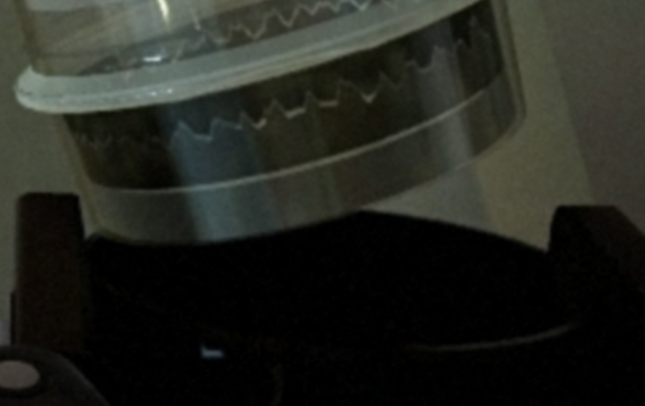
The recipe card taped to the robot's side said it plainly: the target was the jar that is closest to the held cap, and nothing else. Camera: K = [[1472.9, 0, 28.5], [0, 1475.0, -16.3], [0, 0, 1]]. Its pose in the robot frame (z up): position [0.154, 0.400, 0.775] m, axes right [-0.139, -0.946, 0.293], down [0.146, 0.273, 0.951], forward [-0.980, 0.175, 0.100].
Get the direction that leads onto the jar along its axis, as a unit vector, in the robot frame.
[0.00, 0.00, -1.00]

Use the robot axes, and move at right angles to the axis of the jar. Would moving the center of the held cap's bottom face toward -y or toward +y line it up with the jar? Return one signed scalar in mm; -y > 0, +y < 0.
-0.2
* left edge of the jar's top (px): (87, 215)
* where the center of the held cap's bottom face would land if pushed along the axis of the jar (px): (306, 175)

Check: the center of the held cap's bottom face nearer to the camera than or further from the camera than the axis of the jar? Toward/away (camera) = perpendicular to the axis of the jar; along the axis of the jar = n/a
nearer

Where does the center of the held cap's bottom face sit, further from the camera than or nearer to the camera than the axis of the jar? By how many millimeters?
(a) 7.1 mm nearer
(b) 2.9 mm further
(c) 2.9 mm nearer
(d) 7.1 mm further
a

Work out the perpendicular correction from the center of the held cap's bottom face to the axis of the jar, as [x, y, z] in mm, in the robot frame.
[-7.1, 0.2, 0.0]

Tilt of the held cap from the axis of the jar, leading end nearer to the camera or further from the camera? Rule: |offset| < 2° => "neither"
further

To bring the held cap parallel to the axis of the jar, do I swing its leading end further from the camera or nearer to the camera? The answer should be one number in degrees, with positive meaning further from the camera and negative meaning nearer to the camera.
-3
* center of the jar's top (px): (301, 158)
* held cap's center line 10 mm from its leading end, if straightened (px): (357, 352)

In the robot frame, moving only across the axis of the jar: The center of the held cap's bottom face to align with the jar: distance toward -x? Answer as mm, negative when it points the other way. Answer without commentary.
7.1
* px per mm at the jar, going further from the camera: 2.4
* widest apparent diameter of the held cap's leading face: 537 px
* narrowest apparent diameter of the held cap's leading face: 143 px

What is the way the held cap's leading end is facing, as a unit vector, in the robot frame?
[-0.06, -0.31, -0.95]

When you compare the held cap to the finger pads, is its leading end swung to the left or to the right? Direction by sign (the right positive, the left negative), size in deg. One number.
0

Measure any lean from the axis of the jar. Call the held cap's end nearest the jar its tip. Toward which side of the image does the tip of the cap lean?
Right

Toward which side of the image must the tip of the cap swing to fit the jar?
Left
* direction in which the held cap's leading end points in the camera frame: [0.03, -1.00, -0.09]
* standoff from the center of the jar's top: 10.0 mm
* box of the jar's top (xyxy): [89, 83, 526, 247]
